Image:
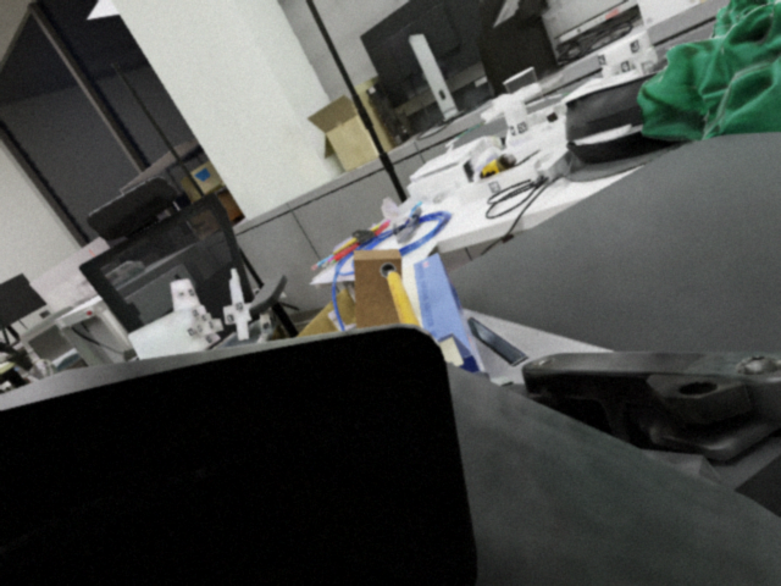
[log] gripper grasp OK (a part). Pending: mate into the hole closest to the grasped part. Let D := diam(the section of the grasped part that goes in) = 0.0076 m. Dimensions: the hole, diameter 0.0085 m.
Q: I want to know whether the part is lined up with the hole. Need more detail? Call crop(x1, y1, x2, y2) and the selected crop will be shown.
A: crop(310, 200, 440, 330)
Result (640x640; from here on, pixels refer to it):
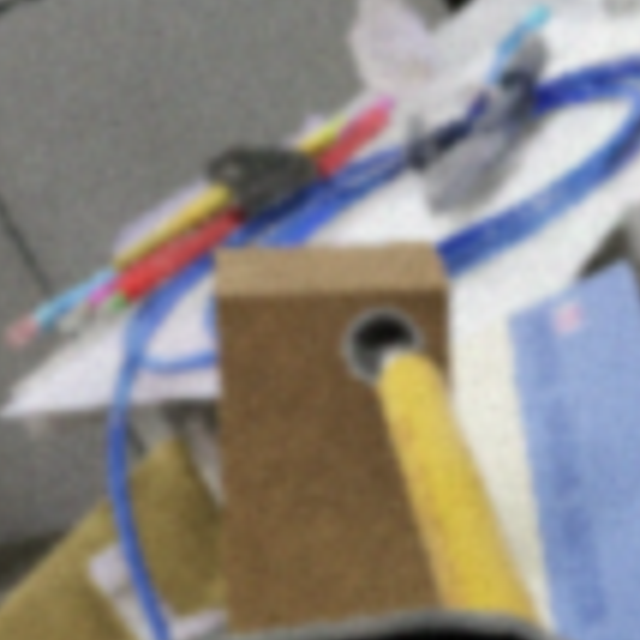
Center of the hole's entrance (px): (382, 346)
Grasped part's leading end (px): (402, 363)
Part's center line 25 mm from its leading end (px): (420, 414)
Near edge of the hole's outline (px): (374, 316)
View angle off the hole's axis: 15°
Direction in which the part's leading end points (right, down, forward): [-0.08, -0.27, 0.96]
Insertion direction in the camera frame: [-0.07, -0.30, 0.95]

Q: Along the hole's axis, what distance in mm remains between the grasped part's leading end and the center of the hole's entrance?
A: Hard to tell from this far: roughly 0 to 33 mm. A closer look would settle it.
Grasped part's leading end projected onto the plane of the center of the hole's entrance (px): (392, 328)

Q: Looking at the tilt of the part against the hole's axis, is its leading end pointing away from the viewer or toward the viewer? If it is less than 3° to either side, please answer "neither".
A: neither

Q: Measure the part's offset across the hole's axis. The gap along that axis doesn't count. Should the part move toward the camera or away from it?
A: away

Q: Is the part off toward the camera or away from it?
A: toward
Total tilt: 2°
